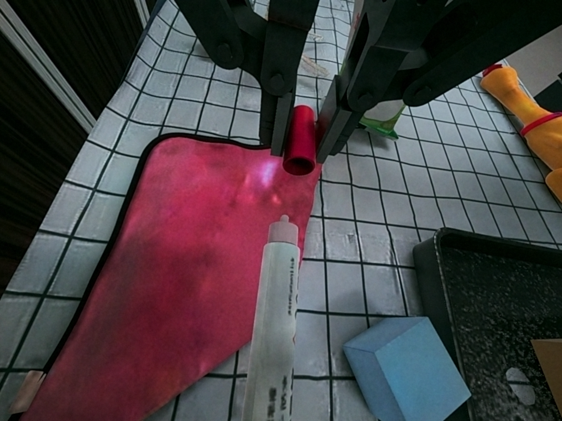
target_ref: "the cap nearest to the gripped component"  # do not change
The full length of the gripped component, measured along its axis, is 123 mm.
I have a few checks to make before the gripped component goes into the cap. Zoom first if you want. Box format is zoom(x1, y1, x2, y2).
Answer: zoom(170, 100, 390, 320)
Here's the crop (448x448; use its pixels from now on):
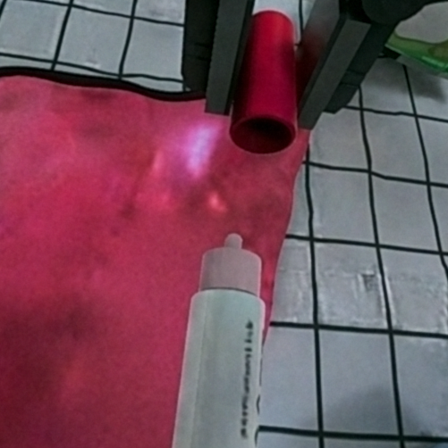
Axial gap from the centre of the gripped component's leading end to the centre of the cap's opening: 26 mm
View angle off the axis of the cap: 53°
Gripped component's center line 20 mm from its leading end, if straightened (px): (226, 324)

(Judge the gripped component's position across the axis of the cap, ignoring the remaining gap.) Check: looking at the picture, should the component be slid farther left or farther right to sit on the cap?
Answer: Farther right

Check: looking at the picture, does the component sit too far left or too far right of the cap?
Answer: Too far left
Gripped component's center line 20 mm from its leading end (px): (226, 323)

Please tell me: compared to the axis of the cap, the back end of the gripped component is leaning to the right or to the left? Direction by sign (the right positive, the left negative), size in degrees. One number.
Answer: 0

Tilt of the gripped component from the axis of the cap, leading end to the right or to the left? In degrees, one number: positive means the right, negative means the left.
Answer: 0
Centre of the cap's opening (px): (262, 136)

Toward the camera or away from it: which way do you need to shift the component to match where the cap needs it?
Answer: Toward

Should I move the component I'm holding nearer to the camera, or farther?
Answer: I should move it nearer.
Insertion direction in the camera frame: [0.08, -0.90, 0.44]
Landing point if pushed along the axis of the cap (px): (242, 139)
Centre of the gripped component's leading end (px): (234, 234)
